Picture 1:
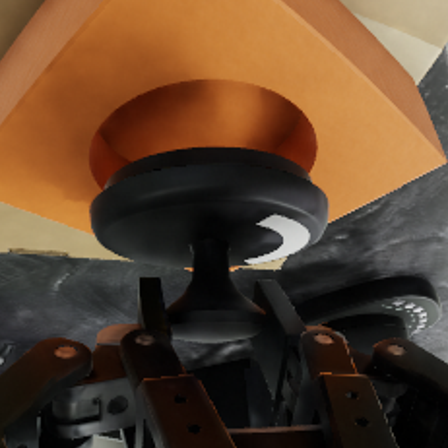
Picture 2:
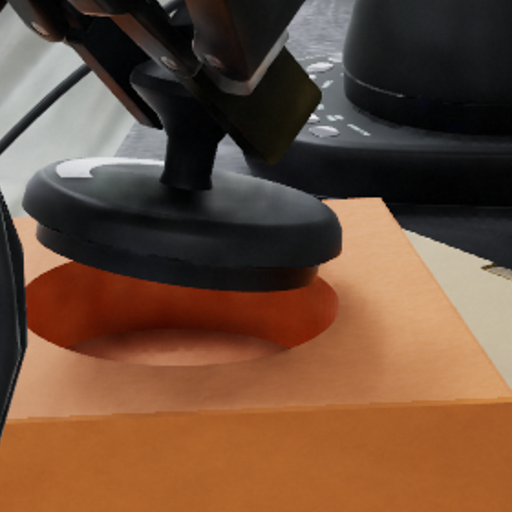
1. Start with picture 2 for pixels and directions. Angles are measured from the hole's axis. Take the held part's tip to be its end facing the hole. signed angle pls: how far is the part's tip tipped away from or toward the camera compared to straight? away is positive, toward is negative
-8°
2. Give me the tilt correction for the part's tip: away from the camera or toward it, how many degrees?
Away from the camera, 8°
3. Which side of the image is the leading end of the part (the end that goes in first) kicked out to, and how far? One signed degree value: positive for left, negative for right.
9°
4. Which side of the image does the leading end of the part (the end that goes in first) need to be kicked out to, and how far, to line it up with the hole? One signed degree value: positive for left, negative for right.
-9°
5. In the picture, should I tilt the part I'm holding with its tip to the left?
No
